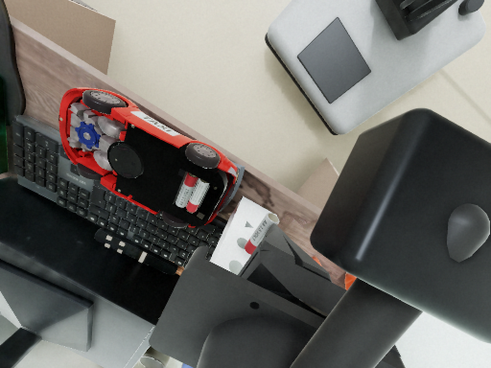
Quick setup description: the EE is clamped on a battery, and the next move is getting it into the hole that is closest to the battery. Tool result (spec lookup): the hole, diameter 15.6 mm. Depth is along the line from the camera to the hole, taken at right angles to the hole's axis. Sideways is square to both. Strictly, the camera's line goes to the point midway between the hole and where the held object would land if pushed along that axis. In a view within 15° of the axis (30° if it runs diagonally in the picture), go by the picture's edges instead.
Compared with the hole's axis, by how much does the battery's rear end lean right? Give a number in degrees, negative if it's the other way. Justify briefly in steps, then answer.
Leading end at (249, 250)
50 mm back along its center line: (273, 217)
If it were straight, that would be at (274, 218)
The difference has a component of 0.9 px left
At about 1.08 px/mm, that's 0.9 / 1.08 = 0.8 mm
Its rear end leans asin(0.8 / 50) = 1° that way, so its leading end points right
=> -1
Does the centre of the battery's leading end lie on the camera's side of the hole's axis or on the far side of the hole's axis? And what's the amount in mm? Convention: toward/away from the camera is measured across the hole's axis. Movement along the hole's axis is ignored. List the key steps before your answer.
Leading end at (249, 250), hole at (243, 243)
Gap along the axis ≈ 3.4 mm
Pushed straight in, it lands at (247, 252)
Its miss has a component of 3.7 px towards the camera
Scale that way ≈ 0.64 px/mm
Offset = 3.7 / 0.64 = 5.8 mm
=> Camera's side, 5.8 mm
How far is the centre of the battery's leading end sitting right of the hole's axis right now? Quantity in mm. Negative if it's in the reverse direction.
9.6
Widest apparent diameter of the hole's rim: 14 px
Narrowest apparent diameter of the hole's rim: 10 px
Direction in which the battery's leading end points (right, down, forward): [-0.44, 0.77, 0.46]
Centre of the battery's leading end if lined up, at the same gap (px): (244, 241)
